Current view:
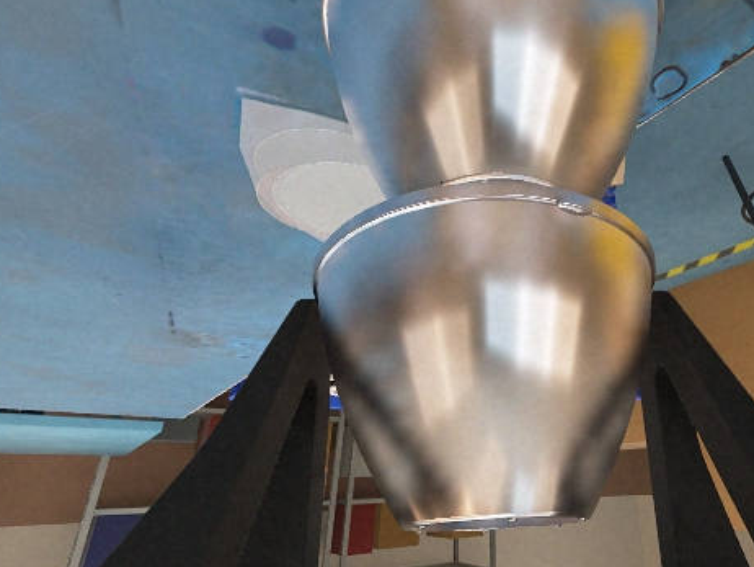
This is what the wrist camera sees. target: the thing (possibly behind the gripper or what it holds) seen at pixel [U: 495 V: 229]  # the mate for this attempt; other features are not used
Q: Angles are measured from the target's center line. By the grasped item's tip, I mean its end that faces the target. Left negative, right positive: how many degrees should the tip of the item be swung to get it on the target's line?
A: 2°
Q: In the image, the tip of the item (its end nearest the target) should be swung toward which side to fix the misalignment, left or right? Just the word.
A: right
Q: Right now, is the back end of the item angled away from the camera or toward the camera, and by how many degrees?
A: Toward the camera, 7 degrees
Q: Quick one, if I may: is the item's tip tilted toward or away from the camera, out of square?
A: Away
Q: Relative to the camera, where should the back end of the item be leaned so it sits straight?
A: Away from the camera
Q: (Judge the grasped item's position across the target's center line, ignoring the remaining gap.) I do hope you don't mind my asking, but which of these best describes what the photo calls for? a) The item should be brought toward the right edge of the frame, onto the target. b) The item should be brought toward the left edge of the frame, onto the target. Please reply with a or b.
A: a
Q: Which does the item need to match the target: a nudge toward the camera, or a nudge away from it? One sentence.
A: It needs a nudge toward the camera.
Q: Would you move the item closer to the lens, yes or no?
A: Yes
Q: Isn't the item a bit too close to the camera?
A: No
